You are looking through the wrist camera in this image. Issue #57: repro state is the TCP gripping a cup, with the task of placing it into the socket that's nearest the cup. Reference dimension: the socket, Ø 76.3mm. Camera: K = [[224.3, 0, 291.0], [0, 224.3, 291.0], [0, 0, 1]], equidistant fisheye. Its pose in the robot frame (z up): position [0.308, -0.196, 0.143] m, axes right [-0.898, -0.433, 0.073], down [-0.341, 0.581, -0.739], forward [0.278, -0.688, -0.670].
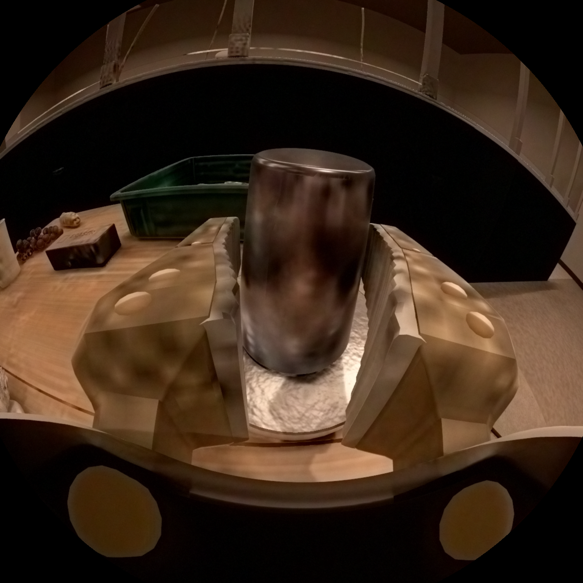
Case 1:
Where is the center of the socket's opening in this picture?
(293, 328)
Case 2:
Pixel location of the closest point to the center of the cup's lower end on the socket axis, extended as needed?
(294, 318)
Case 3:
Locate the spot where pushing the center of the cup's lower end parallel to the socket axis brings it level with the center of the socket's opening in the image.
(293, 333)
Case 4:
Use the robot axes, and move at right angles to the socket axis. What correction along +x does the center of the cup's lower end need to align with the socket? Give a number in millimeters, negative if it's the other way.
2
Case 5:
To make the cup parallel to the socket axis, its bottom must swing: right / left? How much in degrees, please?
0.2° left
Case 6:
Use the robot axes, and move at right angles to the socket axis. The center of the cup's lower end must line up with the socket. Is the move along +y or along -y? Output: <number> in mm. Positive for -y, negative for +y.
4
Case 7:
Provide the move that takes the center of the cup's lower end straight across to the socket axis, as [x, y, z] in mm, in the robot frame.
[1.6, -3.9, 0.0]
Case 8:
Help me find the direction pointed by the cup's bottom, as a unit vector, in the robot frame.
[0.01, -0.02, -1.00]
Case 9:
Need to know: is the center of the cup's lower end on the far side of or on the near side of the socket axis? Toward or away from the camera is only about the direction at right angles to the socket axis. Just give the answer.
Near side
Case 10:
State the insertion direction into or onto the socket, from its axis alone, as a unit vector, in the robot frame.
[0.00, 0.00, -1.00]
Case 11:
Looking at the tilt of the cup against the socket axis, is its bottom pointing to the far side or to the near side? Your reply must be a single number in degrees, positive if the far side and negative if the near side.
1.5
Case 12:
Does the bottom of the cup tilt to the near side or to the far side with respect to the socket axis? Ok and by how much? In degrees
1.5° to the far side
